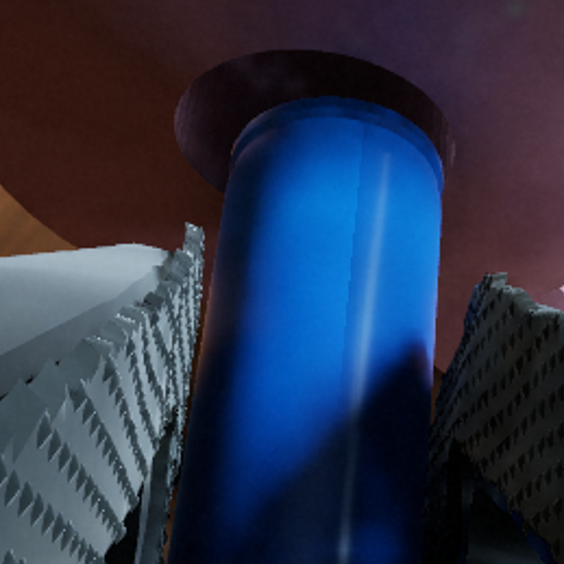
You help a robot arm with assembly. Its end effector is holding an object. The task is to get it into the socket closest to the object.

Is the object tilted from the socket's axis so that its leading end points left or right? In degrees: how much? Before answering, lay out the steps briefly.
Leading end at (337, 170)
20 mm back along its center line: (311, 415)
If it were straight, that would be at (303, 427)
The difference has a component of 6.0 px right
At about 16.29 px/mm, that's 6.0 / 16.29 = 0.4 mm
Its rear end leans asin(0.4 / 20) = 1° that way, so its leading end points left
Final answer: left, 1°

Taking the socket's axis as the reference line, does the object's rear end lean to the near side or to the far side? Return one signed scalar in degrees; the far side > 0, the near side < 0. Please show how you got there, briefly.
If it were straight, the object would be seen about 54° from end-on
It's seen about 49° from end-on
Its rear end leans 54 - 49 = 5° to the near side, so its leading end points to the far side
Final answer: -5

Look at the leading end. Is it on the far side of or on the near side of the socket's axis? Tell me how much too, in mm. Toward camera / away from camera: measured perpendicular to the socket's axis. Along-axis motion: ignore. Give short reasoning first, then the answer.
Leading end at (337, 170), socket at (314, 143)
Gap along the axis ≈ 1.5 mm
Pushed straight in, it lands at (339, 153)
Its miss has a component of 6.2 px to the far side
Scale that way ≈ 8.45 px/mm
Offset = 6.2 / 8.45 = 0.7 mm
Final answer: far side, 0.7 mm

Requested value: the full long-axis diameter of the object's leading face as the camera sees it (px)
213 px

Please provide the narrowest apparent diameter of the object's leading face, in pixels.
140 px

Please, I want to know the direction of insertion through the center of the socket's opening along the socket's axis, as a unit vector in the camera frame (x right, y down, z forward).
[0.07, -0.79, 0.61]

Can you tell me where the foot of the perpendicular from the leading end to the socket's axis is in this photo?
(312, 160)
